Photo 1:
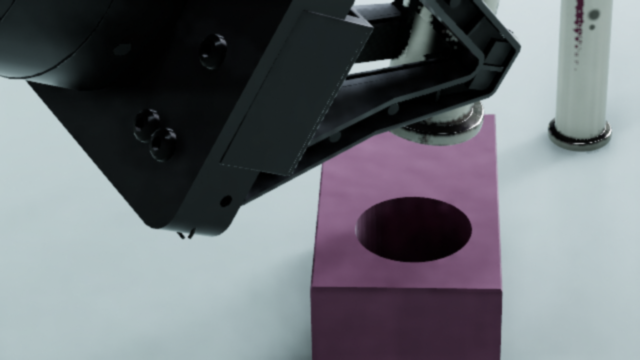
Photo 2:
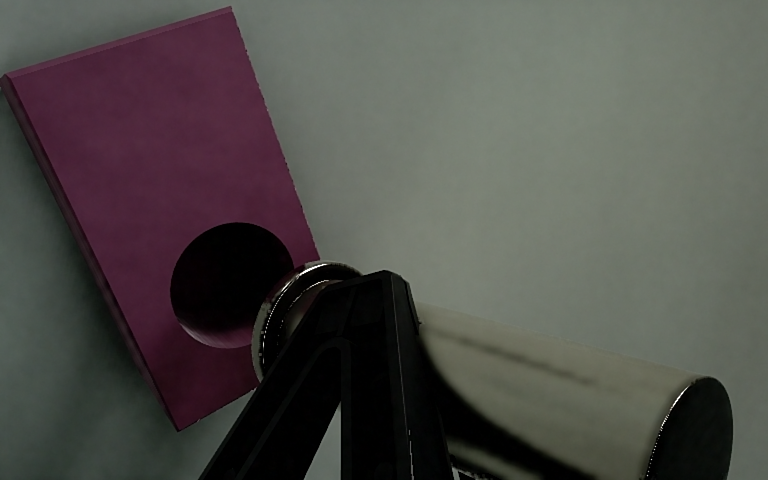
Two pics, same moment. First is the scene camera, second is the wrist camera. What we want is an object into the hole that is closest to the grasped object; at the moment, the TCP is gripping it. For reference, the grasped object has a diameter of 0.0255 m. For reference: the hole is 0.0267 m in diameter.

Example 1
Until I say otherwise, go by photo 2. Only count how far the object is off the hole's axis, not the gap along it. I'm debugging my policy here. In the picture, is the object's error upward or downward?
Downward
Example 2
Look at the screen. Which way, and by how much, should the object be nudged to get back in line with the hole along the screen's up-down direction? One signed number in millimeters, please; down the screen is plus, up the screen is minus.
-1.5 mm
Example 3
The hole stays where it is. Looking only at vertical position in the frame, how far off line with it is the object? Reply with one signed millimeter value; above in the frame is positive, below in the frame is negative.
-1.5 mm
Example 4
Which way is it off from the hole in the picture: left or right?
Right
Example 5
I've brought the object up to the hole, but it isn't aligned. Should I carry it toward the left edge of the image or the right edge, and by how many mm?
The left edge, 3.1 mm
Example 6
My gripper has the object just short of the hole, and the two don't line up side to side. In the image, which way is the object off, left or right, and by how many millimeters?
Right, 3.1 mm
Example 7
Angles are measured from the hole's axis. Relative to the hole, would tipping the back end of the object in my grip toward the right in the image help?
No
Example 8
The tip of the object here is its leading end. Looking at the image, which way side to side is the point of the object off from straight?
Left
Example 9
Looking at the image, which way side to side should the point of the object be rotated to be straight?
Right
